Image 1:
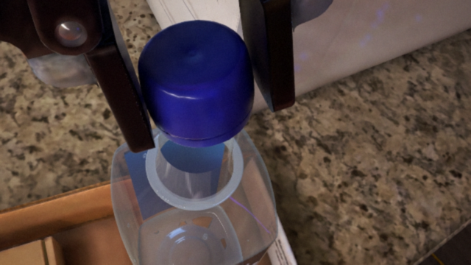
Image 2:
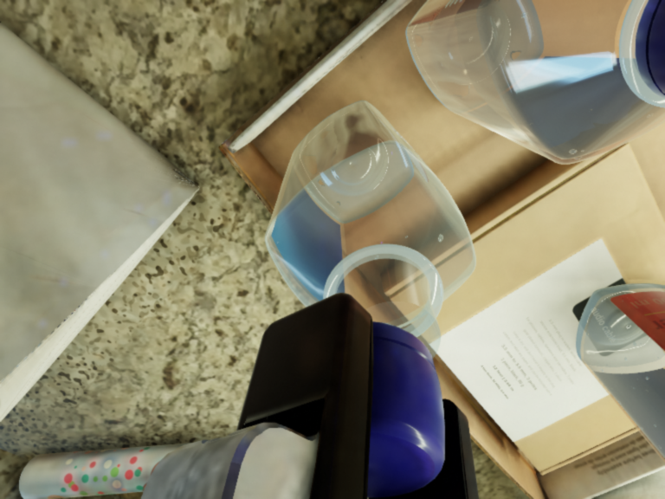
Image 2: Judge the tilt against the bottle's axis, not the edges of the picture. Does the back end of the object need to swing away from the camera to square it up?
No
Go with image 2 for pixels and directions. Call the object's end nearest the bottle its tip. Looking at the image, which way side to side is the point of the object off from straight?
Right
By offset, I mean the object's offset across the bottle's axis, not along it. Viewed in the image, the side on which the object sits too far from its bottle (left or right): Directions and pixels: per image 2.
Left
